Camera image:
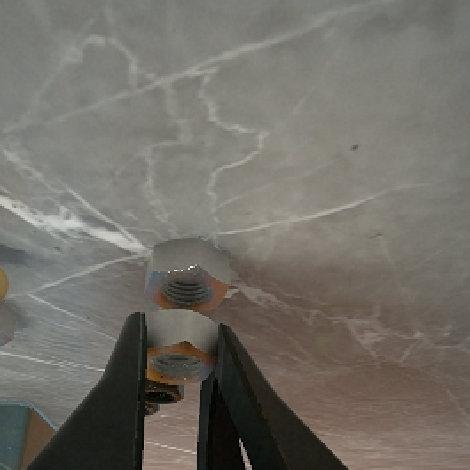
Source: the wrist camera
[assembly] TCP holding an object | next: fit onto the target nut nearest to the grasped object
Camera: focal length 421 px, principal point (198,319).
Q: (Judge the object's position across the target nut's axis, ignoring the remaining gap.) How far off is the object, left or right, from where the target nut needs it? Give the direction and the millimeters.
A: 2.1 mm left

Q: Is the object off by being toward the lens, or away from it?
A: Away from the lens, 2.4 mm.

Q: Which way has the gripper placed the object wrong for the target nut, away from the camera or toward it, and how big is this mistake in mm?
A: Away from the camera, 2.4 mm.

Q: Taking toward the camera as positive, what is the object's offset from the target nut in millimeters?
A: -2.4 mm

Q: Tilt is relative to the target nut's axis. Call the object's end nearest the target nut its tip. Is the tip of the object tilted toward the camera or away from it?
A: away

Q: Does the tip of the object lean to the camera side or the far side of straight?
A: It leans to the far side, by 3.9°.

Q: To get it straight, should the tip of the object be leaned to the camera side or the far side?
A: Lean it 3.9° to the camera side.
